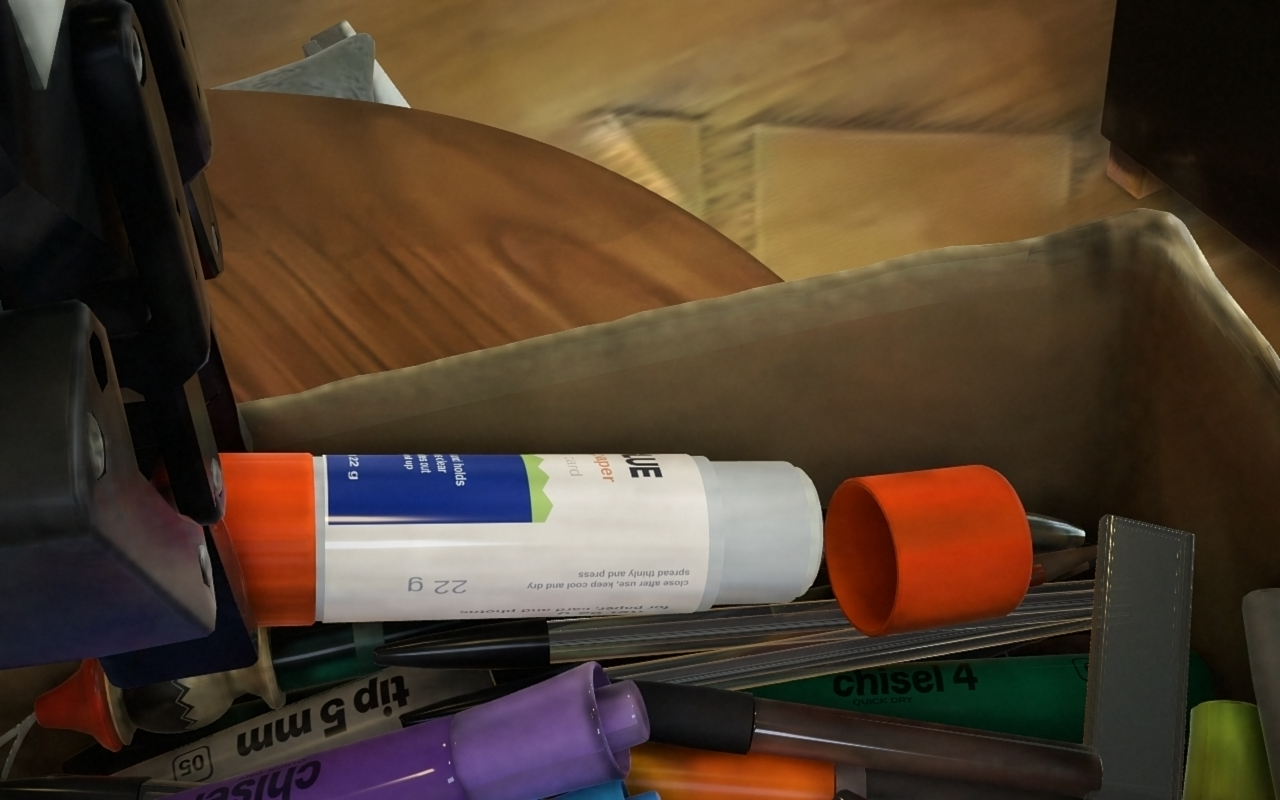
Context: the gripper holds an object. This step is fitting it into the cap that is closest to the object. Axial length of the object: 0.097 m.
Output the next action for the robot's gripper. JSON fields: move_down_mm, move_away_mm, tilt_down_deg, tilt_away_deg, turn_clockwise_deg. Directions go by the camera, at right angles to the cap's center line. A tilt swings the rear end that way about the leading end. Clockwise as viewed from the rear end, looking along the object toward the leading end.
{"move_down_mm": 5.5, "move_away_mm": -1.4, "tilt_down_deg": 6, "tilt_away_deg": -4, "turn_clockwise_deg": 0}
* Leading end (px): (801, 531)
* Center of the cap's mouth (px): (860, 557)
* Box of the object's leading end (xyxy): [778, 467, 826, 596]
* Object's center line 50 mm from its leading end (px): (507, 531)
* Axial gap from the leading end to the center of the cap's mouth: 9.6 mm
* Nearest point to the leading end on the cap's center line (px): (809, 563)
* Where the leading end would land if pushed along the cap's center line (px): (852, 526)
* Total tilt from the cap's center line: 7.1 degrees
